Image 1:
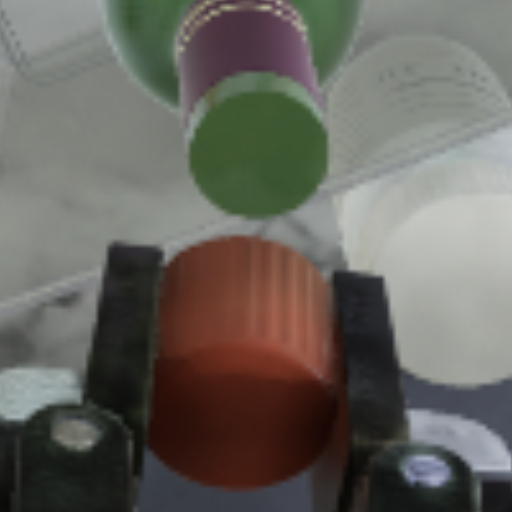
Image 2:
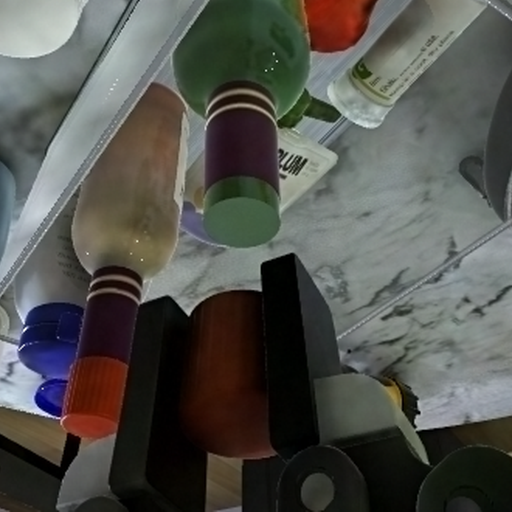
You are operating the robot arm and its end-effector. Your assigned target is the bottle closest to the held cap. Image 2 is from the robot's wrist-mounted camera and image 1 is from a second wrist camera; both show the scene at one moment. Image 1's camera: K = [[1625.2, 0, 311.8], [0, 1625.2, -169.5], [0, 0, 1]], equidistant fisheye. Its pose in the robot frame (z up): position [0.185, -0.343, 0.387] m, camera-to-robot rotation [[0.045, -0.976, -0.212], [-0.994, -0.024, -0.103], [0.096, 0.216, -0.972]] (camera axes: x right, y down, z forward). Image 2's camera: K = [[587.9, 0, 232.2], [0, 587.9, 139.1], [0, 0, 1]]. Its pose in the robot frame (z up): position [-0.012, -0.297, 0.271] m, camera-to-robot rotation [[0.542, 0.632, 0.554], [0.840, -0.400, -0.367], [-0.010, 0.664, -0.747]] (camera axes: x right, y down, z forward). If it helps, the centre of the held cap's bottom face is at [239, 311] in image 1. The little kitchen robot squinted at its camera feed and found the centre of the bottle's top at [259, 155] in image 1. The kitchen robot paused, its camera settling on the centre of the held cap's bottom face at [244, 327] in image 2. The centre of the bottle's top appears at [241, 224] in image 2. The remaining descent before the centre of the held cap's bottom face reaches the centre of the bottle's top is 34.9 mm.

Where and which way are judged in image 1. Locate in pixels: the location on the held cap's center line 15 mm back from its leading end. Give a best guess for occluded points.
[237, 385]

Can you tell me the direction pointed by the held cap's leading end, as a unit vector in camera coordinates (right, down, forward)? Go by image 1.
[-0.03, -0.33, 0.94]

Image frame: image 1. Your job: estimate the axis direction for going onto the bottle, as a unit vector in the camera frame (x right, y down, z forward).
[-0.10, -0.22, 0.97]

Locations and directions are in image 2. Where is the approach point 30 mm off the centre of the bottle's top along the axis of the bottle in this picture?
[241, 326]

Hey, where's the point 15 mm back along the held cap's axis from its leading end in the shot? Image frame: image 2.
[243, 392]

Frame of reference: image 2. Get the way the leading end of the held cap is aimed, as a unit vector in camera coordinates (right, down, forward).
[0.02, -0.55, 0.83]

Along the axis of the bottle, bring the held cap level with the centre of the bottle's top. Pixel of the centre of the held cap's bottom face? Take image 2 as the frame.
[243, 203]

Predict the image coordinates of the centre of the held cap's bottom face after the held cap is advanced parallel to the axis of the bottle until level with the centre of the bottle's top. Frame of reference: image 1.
[226, 195]

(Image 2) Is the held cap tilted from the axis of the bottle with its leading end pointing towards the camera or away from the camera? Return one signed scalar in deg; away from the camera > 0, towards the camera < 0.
8.0

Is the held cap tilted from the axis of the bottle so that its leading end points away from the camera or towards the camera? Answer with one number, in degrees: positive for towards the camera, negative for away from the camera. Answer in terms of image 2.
-8.0

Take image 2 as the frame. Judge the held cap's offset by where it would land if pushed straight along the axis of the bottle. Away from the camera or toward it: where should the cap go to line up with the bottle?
Away from it

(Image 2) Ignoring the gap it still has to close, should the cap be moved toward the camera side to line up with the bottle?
No
